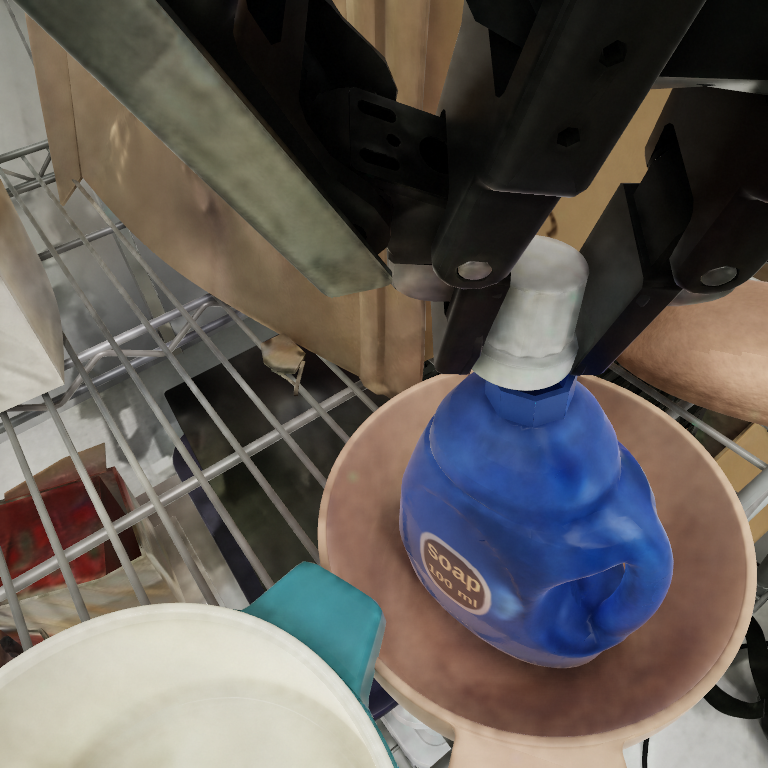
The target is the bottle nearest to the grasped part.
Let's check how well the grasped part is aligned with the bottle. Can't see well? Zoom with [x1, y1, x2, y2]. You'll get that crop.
[410, 210, 640, 440]
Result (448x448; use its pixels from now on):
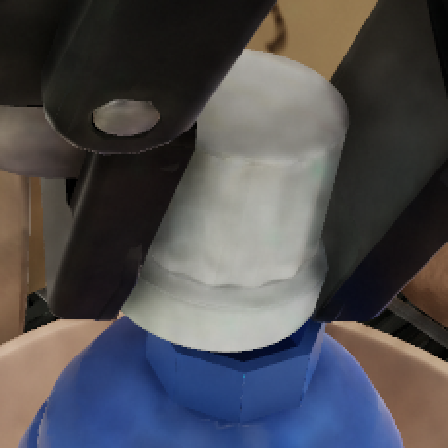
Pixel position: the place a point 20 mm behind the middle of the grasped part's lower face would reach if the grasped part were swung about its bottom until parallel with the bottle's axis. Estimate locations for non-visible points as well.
(223, 130)
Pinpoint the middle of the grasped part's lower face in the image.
(208, 275)
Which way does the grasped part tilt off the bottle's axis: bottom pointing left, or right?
Left
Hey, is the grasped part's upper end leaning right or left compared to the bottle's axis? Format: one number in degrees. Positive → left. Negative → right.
-5.0
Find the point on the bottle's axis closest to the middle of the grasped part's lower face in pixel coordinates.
(240, 290)
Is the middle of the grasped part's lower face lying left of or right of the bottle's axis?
Left
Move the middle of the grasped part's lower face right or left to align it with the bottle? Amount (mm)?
Right, 3.6 mm
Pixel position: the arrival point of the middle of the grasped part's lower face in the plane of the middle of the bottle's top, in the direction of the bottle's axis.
(206, 290)
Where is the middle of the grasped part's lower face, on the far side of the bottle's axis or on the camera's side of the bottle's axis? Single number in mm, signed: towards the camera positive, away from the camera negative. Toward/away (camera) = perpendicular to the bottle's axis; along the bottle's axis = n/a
-1.9
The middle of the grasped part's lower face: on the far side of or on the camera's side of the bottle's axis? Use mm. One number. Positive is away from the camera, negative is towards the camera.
+1.9
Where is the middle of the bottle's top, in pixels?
(238, 306)
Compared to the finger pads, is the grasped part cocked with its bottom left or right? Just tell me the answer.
Right
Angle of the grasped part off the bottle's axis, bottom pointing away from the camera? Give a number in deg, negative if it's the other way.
-2.8
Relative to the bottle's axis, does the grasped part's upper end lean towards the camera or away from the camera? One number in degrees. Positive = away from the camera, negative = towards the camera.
+2.8
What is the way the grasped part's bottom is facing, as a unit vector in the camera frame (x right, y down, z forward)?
[-0.02, 0.71, 0.71]
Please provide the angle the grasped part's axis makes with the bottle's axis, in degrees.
5.7 deg
